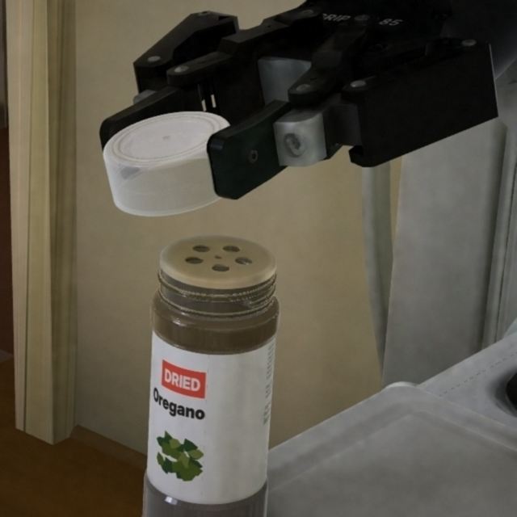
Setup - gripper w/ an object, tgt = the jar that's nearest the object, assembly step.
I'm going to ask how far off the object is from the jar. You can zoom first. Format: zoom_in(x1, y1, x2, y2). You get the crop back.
zoom_in(30, 20, 350, 340)
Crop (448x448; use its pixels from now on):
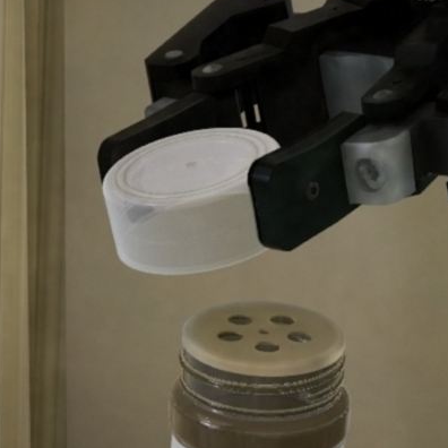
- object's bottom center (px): (206, 232)
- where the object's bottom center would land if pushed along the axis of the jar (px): (203, 317)
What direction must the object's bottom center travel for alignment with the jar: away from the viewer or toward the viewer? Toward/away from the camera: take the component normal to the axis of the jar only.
toward
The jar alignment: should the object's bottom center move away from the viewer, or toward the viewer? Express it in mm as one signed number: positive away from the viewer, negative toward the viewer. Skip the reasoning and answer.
-6.8
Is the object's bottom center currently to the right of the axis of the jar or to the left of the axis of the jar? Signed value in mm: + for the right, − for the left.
-14.8
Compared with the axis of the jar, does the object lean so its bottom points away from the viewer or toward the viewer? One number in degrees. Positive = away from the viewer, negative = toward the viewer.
3
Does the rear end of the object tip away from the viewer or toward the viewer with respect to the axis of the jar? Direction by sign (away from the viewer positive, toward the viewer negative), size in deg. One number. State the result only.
-3
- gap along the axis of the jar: 22.3 mm
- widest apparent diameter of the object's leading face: 182 px
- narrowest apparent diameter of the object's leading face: 74 px
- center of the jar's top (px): (263, 331)
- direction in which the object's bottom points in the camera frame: [0.18, 0.88, 0.45]
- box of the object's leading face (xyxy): [118, 192, 295, 275]
